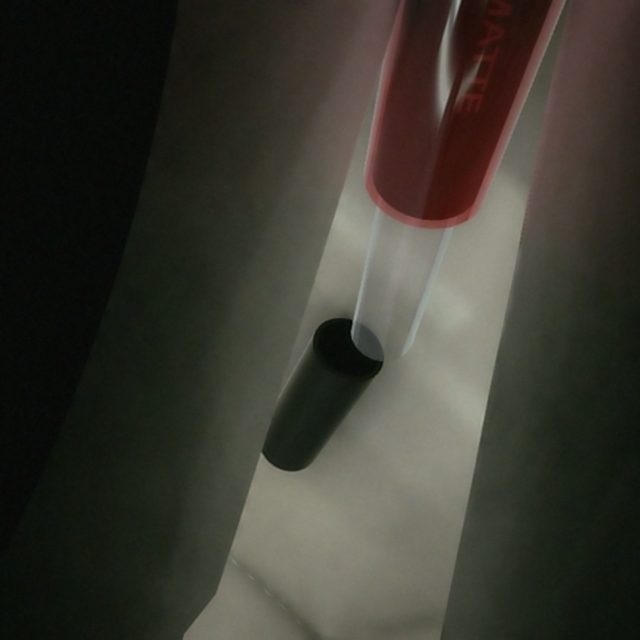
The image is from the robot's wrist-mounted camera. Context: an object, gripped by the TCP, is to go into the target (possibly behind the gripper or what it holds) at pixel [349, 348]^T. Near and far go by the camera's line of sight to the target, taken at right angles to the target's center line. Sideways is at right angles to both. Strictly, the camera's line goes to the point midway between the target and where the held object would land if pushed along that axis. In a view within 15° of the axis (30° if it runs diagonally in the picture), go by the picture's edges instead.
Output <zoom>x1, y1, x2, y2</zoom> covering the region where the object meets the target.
<zoom>270, 120, 570, 420</zoom>
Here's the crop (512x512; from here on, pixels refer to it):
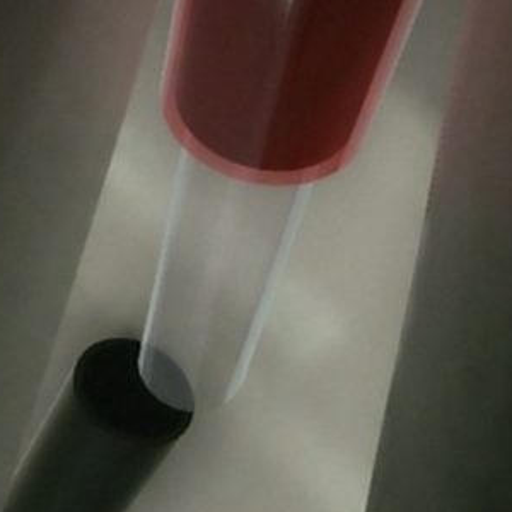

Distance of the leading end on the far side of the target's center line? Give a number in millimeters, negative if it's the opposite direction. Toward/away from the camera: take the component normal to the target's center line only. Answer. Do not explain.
-1.2

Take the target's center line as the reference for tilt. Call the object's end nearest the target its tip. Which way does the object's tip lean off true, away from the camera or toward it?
Away

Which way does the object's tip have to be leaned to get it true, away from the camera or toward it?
Toward

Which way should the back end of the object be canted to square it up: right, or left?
It should be canted right.

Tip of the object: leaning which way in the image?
Right
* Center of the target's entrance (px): (135, 389)
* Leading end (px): (191, 365)
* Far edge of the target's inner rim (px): (158, 355)
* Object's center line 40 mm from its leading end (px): (279, 57)
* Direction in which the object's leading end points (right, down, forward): [-0.07, 0.53, 0.84]
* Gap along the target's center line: 8.9 mm
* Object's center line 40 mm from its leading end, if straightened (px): (412, 43)
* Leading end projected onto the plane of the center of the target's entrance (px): (157, 415)
